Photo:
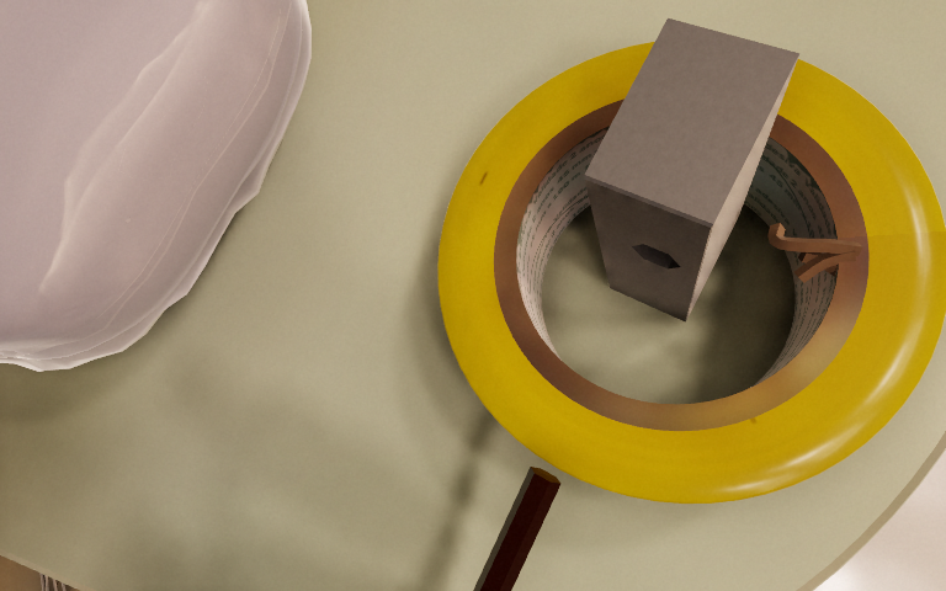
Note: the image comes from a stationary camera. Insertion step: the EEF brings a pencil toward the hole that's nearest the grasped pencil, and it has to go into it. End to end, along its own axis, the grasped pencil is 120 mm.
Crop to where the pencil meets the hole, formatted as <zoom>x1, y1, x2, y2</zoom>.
<zoom>340, 71, 860, 591</zoom>
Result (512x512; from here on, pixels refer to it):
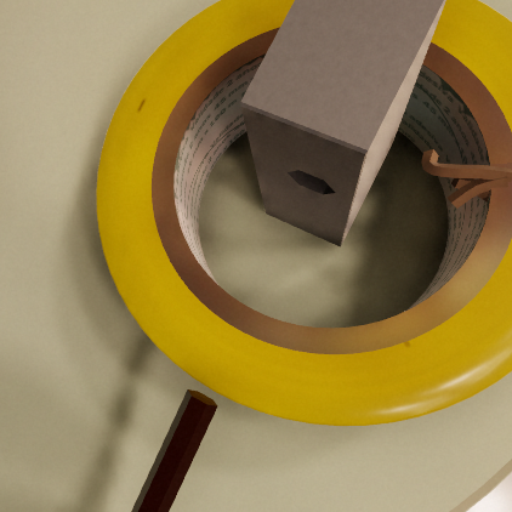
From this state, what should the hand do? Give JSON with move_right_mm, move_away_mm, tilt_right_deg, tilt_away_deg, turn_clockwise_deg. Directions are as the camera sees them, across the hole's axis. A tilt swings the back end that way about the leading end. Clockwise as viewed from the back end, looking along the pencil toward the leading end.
{"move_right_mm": -0.3, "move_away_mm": -0.1, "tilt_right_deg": -2, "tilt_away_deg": -8, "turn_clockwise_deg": 0}
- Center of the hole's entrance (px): [311, 182]
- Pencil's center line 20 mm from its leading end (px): [165, 477]
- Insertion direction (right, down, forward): [0.47, -0.88, 0.09]
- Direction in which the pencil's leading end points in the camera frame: [0.41, -0.91, -0.03]
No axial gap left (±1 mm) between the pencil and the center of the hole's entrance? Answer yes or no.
No
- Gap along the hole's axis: 54.9 mm
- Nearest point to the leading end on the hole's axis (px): [201, 396]
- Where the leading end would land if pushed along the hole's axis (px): [312, 183]
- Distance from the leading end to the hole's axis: 0.3 mm
